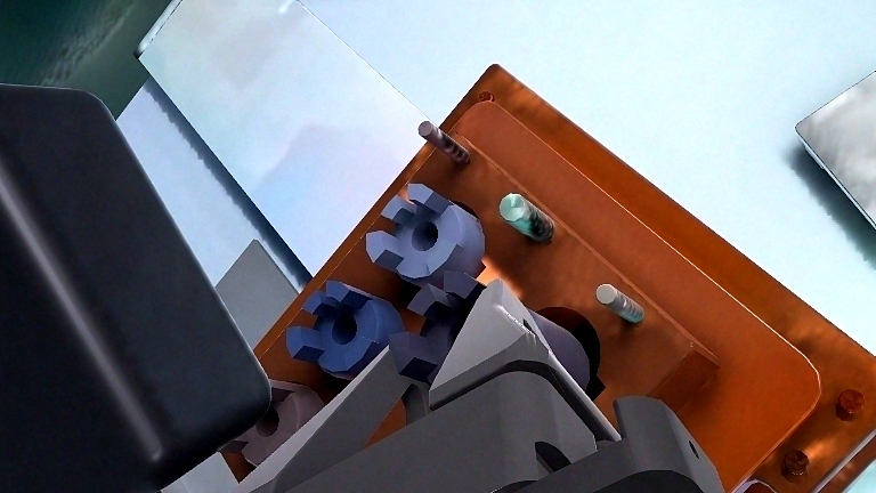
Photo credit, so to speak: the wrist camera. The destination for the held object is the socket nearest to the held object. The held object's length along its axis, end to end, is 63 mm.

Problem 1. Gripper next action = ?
Move the held object 6.1 mm up in the image and 1.8 mm closer to the camera. Then push it straight in.

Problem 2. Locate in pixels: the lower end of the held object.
(544, 374)

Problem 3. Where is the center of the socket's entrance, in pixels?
(559, 358)

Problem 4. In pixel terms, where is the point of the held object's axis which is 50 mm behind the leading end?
(464, 341)

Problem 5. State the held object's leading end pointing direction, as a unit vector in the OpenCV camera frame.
[0.50, 0.29, 0.81]

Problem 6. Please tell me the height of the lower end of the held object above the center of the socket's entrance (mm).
1.7 mm

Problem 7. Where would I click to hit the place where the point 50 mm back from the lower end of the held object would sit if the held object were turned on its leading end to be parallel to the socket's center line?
(466, 347)

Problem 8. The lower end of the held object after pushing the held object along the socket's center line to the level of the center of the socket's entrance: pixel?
(547, 375)
